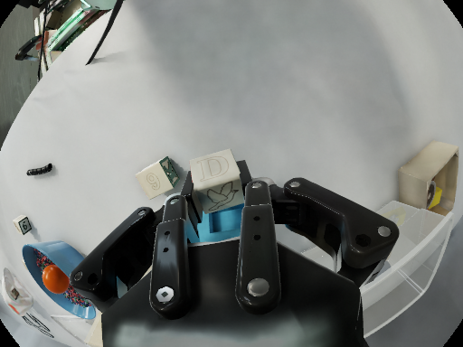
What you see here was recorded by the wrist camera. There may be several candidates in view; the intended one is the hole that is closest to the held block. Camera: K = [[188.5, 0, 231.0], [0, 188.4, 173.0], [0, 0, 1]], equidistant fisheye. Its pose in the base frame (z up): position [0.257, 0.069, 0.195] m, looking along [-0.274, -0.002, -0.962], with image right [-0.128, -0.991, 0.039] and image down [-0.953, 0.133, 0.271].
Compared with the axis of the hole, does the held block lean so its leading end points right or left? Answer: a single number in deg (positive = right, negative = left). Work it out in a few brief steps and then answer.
Leading end at (221, 194)
20 mm back along its center line: (216, 176)
If it were straight, that would be at (215, 174)
The difference has a component of 0.0 px left
At about 1.44 px/mm, that's 0.0 / 1.44 = 0.0 mm
Its tail end leans asin(0.0 / 20) = 0° that way
Answer: 0

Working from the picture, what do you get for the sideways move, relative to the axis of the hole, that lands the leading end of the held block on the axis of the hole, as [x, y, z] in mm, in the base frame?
[-1.3, -0.1, 3.0]

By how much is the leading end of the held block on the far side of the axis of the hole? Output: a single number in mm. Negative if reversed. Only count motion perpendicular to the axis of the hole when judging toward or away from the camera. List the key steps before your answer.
Leading end at (221, 194), hole at (227, 214)
Gap along the axis ≈ 22.4 mm
Pushed straight in, it lands at (226, 211)
Its miss has a component of 3.0 px away from the camera
Scale that way ≈ 0.91 px/mm
Offset = 3.0 / 0.91 = 3.3 mm
Answer: +3.3

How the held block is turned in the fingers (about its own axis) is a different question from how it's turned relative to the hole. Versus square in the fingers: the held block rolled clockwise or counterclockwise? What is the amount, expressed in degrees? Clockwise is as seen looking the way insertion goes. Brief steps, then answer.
Across its leading end, its midline runs from (202, 199) to (240, 188)
Square in the fingers, that would run from (202, 197) to (241, 190)
So it's rolled about 8° counterclockwise
Answer: 8 deg counterclockwise

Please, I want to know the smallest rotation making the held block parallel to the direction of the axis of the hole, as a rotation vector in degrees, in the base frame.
[-1, 6, 1]

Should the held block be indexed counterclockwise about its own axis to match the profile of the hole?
No

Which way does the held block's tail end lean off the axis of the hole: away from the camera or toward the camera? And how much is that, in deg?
6 deg toward

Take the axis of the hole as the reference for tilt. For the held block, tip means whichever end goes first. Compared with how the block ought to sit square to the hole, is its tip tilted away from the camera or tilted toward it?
Away from the camera

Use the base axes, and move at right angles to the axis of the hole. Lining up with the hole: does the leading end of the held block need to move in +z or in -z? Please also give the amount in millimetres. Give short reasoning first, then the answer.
Move right ≈ -0.4 mm, along [0.13, -0.98, -0.12]
Move away from the camera ≈ -3.3 mm, along [0.39, 0.16, -0.91]
z: -0.4 × -0.12 + -3.3 × -0.91 = 3.1 mm
Answer: 3.1 mm +z

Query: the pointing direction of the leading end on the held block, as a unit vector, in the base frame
[-0.86, -0.05, -0.50]

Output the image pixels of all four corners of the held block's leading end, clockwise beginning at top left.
(199, 185), (235, 175), (246, 203), (205, 215)

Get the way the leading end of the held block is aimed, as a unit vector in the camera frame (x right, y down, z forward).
[0.14, 0.68, 0.72]
